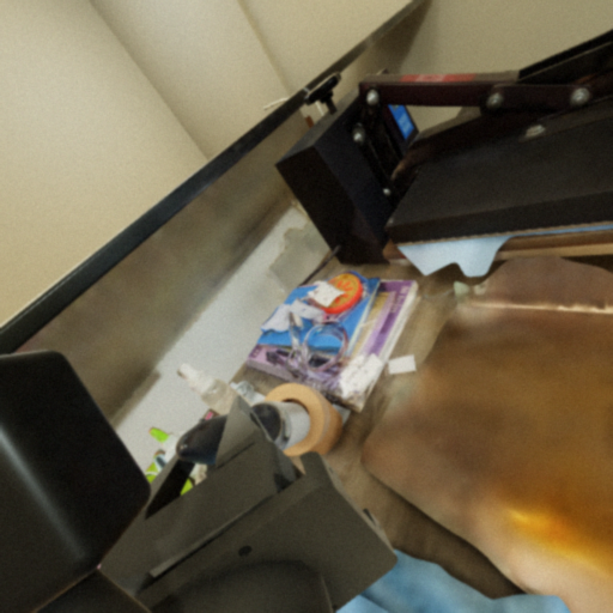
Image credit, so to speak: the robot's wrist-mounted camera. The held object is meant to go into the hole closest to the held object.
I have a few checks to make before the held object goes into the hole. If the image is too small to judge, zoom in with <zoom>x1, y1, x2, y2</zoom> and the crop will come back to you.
<zoom>240, 360, 360, 480</zoom>
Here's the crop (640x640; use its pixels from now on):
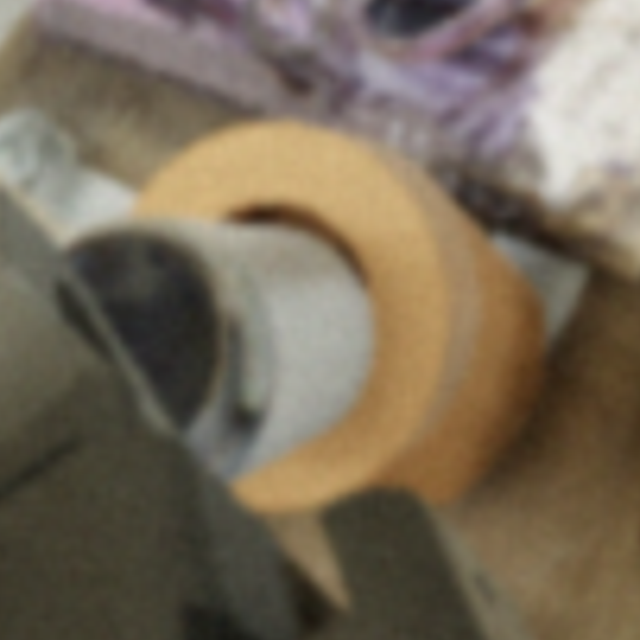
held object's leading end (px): (274, 335)
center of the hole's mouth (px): (270, 310)
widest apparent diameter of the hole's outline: 220 px
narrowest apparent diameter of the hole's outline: 198 px
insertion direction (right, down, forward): [0.23, 0.29, 0.93]
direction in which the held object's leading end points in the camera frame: [0.15, 0.33, 0.93]
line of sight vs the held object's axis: 12 deg

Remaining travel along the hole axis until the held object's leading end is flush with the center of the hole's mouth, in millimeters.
Hard to tell at this size: about 0 to 27 mm. A closer look would help.
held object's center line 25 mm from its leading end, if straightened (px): (237, 347)
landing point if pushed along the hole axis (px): (277, 334)

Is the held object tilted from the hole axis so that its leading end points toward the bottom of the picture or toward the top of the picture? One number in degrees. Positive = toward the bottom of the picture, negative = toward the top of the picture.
1
